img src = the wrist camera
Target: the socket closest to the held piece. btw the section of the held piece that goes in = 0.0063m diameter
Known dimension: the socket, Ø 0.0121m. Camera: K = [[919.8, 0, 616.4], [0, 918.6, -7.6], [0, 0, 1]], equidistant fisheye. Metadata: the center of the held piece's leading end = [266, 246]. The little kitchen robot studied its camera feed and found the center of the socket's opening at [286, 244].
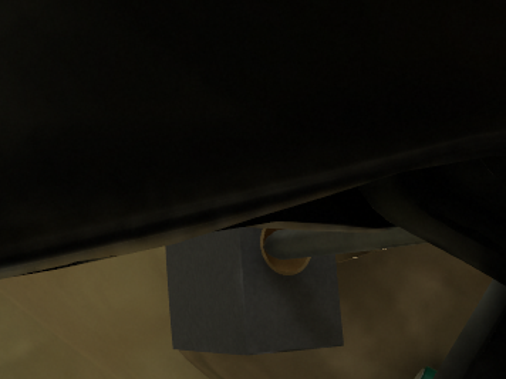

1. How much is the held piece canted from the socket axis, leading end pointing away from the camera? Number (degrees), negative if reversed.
6
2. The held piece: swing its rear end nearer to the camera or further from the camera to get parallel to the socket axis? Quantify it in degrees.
6° further
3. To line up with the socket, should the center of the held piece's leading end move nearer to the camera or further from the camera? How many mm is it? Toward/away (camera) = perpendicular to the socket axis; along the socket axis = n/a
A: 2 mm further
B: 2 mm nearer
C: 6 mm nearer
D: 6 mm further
D
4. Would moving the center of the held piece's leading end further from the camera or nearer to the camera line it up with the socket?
further
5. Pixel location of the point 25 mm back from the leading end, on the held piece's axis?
[323, 239]
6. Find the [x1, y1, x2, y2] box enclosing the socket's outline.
[263, 217, 309, 271]
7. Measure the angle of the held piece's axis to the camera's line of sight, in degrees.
26
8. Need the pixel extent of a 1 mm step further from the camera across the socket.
3.8
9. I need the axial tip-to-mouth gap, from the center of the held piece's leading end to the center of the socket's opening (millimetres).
2
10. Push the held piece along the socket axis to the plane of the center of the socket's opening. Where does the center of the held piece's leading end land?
[262, 247]
